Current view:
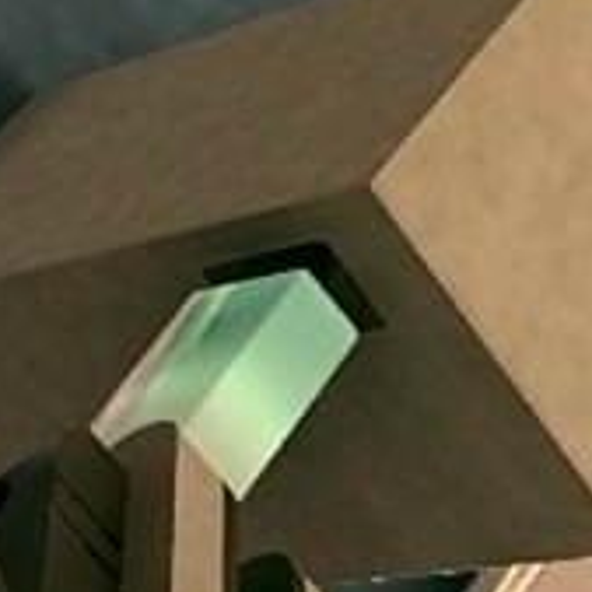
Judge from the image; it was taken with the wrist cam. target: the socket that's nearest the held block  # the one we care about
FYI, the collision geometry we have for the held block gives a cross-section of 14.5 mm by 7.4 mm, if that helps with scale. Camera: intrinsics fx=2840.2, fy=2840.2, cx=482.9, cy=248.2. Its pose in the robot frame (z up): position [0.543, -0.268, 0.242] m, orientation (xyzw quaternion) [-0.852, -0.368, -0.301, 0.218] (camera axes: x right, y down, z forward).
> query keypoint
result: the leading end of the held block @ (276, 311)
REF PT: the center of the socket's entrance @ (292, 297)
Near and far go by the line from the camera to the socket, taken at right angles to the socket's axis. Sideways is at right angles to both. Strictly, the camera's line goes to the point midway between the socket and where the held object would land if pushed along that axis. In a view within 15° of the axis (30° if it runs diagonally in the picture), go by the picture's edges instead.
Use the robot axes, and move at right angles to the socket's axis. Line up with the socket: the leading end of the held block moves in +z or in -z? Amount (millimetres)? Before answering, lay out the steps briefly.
Move right ≈ 0.2 mm, along [0.92, 0.00, 0.39]
Move away from the camera ≈ 2.1 mm, along [0.39, 0.00, -0.92]
z: 0.2 × 0.39 + 2.1 × -0.92 = -1.9 mm
Answer: -z, 1.9 mm

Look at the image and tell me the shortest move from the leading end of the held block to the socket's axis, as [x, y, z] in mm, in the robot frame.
[1.0, 0.0, -1.8]

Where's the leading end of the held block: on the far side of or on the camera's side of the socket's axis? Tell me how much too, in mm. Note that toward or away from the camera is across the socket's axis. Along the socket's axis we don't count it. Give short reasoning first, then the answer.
Leading end at (276, 311), socket at (292, 297)
Gap along the axis ≈ 3.3 mm
Pushed straight in, it lands at (299, 284)
Its miss has a component of 14.3 px towards the camera
Scale that way ≈ 6.91 px/mm
Offset = 14.3 / 6.91 = 2.1 mm
Answer: Camera's side, 2.1 mm

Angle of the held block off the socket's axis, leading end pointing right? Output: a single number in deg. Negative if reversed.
-2

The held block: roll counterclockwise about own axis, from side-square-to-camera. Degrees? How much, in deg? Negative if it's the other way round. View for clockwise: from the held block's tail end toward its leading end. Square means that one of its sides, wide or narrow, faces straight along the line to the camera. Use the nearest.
-25

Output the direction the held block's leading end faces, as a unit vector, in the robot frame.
[-0.05, 1.00, 0.01]
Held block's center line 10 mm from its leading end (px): (209, 401)
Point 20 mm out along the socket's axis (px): (150, 467)
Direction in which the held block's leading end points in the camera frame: [0.48, -0.67, 0.56]
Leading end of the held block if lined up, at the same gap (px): (270, 324)
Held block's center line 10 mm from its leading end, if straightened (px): (206, 396)
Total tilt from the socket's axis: 3 degrees
